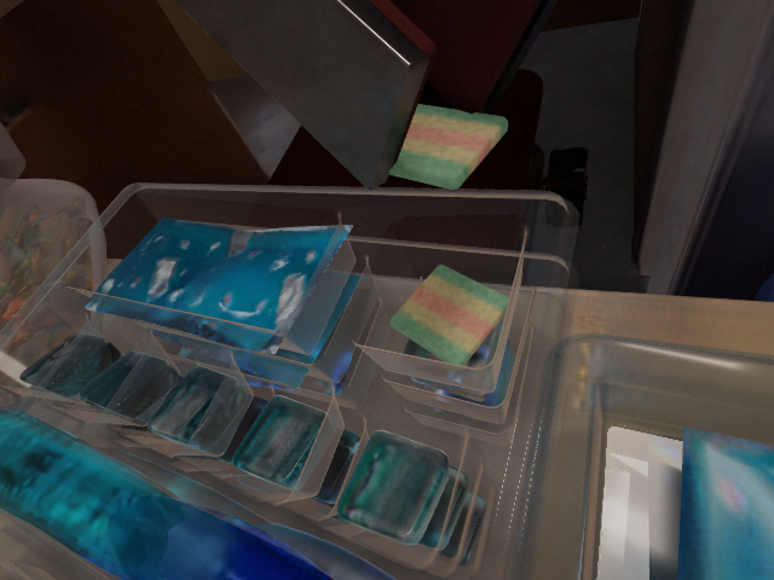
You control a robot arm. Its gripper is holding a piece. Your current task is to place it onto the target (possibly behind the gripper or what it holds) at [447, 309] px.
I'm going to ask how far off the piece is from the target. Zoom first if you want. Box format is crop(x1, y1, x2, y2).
crop(220, 0, 670, 450)
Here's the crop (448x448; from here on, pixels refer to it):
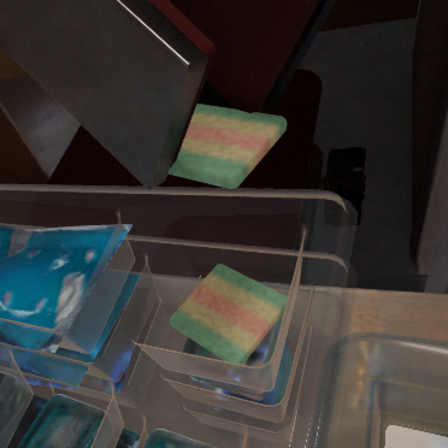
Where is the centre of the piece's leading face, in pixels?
[208, 148]
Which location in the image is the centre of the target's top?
[226, 308]
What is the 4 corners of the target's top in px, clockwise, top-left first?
[218, 260], [291, 297], [236, 366], [166, 320]
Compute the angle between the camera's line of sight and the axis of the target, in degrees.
34
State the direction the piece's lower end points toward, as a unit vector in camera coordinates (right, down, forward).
[0.13, 0.68, 0.72]
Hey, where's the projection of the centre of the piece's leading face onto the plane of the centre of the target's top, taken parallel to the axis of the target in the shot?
[241, 272]
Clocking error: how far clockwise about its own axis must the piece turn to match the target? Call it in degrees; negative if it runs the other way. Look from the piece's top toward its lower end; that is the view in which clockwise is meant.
11
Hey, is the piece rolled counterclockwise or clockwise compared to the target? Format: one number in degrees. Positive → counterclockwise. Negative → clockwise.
11
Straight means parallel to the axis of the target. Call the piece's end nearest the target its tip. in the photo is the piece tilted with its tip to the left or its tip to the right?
left
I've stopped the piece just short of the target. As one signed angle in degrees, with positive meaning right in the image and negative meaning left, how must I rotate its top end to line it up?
-10°
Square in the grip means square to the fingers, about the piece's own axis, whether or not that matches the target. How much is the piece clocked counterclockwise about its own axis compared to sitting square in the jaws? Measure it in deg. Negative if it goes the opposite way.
13
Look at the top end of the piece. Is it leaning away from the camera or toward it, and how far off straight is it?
Away from the camera, 6 degrees
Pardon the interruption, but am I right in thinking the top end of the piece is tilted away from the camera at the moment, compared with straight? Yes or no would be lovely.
Yes
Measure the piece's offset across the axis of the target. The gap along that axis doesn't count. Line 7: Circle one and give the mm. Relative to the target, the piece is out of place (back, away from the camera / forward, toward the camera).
Back, away from the camera, 9.2 mm
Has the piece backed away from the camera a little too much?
Yes
